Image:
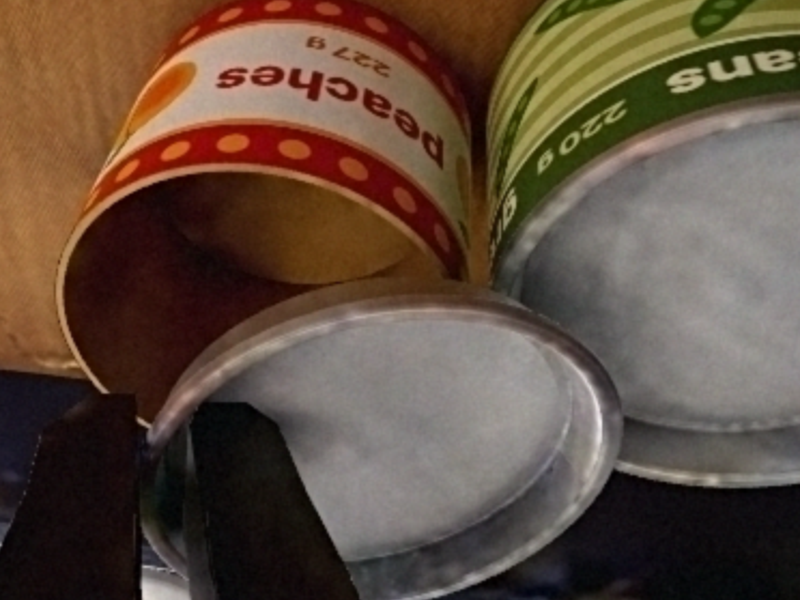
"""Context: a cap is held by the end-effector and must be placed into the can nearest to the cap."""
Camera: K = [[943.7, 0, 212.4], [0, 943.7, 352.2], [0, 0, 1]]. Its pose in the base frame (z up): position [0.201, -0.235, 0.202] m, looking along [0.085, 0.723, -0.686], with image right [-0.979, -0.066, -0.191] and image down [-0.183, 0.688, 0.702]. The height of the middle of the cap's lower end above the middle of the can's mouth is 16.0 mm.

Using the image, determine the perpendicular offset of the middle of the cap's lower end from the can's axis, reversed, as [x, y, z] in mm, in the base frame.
[18.4, 0.4, 0.0]
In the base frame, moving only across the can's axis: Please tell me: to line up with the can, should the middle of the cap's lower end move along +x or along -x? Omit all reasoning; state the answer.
+x
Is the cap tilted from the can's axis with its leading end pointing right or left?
left
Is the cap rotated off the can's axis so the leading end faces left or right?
left
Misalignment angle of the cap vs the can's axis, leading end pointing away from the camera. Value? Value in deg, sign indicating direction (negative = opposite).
1.9
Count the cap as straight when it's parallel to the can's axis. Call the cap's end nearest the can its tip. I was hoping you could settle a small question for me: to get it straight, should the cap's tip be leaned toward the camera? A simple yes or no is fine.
Yes
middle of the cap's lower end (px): (364, 435)
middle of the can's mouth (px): (255, 337)
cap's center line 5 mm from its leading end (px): (371, 462)
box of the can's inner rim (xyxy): [65, 168, 462, 463]
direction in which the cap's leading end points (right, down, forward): [-0.09, -0.70, 0.71]
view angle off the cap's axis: 51.4°
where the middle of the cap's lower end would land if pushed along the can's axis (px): (372, 357)
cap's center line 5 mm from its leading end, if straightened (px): (361, 463)
